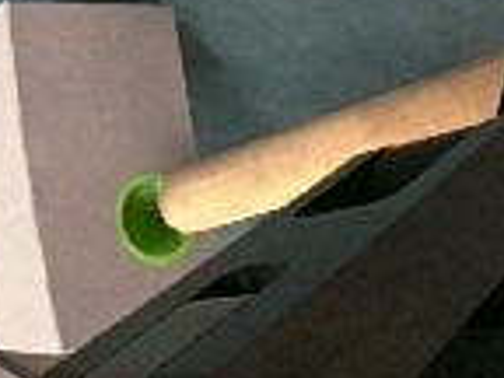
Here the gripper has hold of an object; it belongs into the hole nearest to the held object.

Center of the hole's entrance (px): [155, 218]
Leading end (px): [177, 203]
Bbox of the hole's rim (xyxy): [121, 180, 187, 257]
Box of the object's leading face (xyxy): [154, 175, 199, 231]
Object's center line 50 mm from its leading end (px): [323, 159]
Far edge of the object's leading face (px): [198, 198]
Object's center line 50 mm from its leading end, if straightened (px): [300, 172]
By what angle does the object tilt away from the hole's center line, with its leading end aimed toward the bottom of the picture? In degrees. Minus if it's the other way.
1.6
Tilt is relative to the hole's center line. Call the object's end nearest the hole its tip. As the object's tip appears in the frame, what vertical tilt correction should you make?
Tip tilted up
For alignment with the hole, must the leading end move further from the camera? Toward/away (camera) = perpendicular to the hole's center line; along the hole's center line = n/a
No
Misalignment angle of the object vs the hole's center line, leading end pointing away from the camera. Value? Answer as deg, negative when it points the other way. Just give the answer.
-8.4
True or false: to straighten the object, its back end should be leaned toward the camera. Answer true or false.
true
